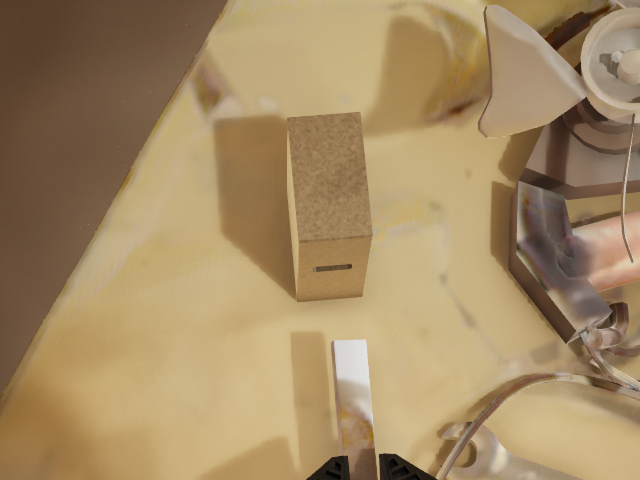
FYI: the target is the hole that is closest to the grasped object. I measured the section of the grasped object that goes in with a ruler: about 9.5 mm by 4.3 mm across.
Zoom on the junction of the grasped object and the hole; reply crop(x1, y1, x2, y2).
crop(170, 190, 450, 470)
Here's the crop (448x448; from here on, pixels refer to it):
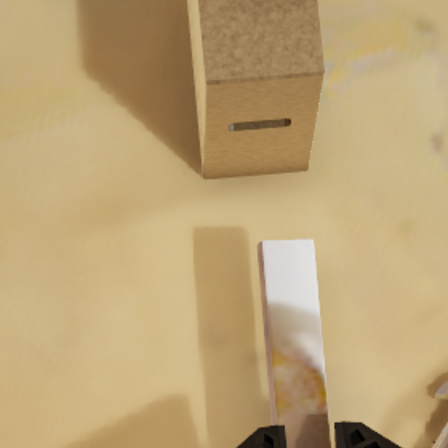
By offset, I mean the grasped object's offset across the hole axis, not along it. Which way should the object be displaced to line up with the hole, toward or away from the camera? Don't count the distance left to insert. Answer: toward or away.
toward
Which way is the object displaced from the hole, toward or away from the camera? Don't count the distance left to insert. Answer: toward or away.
away
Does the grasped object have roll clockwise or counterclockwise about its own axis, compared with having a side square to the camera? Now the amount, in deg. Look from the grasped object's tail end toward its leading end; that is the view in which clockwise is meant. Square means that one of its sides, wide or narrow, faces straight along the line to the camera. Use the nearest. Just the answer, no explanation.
clockwise, 14 degrees
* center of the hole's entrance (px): (259, 124)
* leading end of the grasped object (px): (285, 242)
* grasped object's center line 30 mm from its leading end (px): (300, 417)
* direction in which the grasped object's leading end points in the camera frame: [-0.08, -0.96, 0.26]
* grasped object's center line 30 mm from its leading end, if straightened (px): (302, 417)
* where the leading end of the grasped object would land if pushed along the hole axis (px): (274, 128)
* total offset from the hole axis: 4 mm
